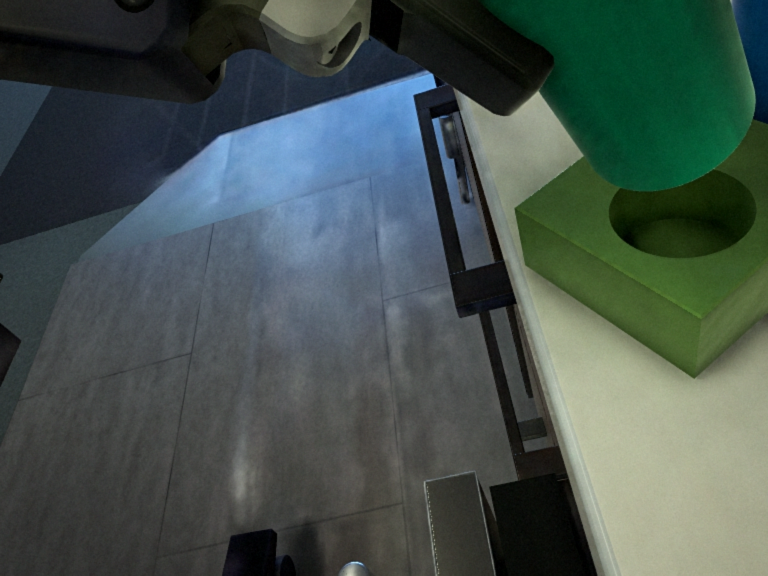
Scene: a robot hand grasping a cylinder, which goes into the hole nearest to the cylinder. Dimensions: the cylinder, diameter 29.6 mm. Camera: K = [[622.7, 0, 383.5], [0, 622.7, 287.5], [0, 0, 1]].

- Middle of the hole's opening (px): (679, 209)
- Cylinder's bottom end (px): (664, 121)
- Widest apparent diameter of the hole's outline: 147 px
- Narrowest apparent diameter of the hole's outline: 92 px
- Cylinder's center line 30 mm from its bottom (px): (611, 12)
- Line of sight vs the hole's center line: 47 degrees
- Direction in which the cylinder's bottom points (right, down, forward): [0.59, 0.36, 0.72]
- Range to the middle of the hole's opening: 15.9 cm
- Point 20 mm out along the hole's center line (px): (684, 138)
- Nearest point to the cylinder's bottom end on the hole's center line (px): (687, 87)
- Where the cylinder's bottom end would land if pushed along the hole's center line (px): (659, 241)
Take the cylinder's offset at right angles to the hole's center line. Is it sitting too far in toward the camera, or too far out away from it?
Too far in toward the camera
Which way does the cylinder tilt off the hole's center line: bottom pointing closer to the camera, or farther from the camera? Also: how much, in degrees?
Farther, 19 degrees
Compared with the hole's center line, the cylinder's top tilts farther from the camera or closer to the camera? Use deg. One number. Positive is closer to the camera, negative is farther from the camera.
19
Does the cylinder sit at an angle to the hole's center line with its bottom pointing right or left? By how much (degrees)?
Right, 15 degrees
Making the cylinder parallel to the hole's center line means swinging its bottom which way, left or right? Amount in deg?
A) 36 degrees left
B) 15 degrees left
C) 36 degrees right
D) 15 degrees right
B
